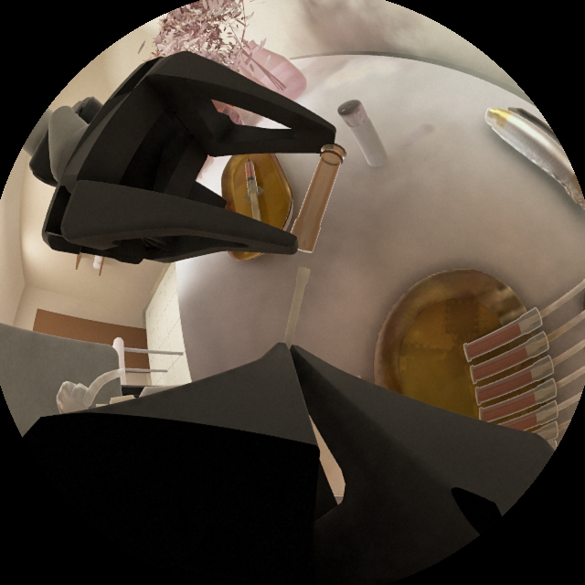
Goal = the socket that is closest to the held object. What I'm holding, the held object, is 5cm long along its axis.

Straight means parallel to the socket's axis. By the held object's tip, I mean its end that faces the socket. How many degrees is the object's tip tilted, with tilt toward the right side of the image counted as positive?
-4.1°
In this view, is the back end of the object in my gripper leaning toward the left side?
No
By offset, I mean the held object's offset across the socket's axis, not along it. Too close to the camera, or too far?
Too far.
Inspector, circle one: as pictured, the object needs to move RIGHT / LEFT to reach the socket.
Left
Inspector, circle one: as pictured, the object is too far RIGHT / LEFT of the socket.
Right
